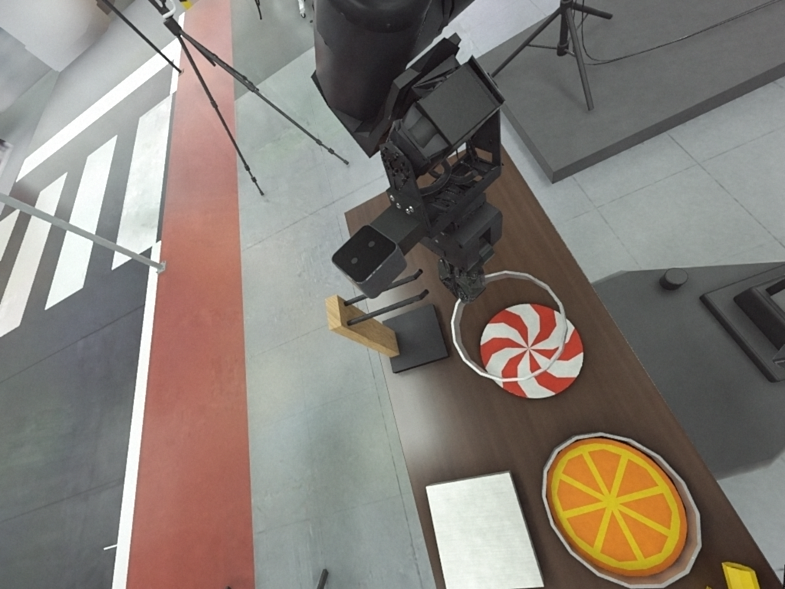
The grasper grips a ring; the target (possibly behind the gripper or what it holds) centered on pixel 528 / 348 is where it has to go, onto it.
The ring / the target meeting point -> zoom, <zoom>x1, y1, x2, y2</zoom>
<zoom>400, 210, 650, 460</zoom>
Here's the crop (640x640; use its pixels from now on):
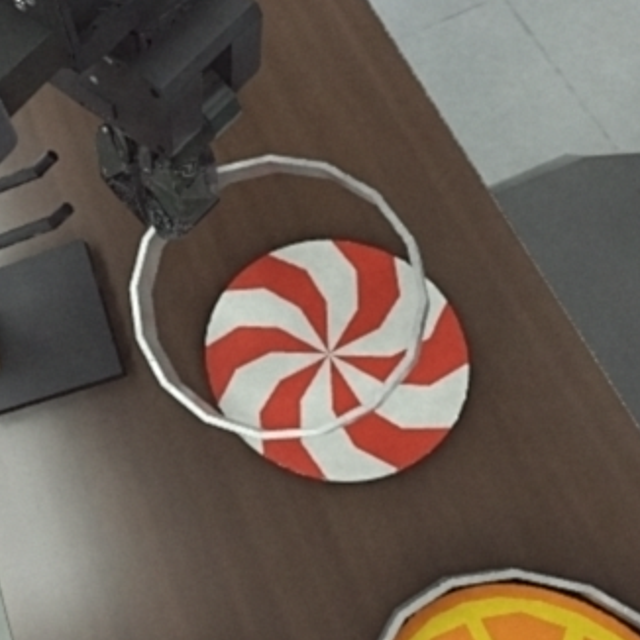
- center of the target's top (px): (329, 354)
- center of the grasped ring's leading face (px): (275, 298)
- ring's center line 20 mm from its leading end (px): (266, 293)
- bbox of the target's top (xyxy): [206, 241, 467, 480]
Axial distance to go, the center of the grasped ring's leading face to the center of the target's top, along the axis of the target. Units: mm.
Can't tell exactly when looking along the axis: about 0 to 47 mm. A side view would settle it.
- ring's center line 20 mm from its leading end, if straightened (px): (272, 288)
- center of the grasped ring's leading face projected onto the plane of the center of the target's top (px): (280, 315)
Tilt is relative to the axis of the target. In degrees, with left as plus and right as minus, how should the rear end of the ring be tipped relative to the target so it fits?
-10°
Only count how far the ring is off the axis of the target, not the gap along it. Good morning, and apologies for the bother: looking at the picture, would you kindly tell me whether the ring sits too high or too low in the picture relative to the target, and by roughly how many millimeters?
Too high, by 24 mm
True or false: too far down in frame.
False
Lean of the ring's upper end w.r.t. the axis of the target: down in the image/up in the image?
down
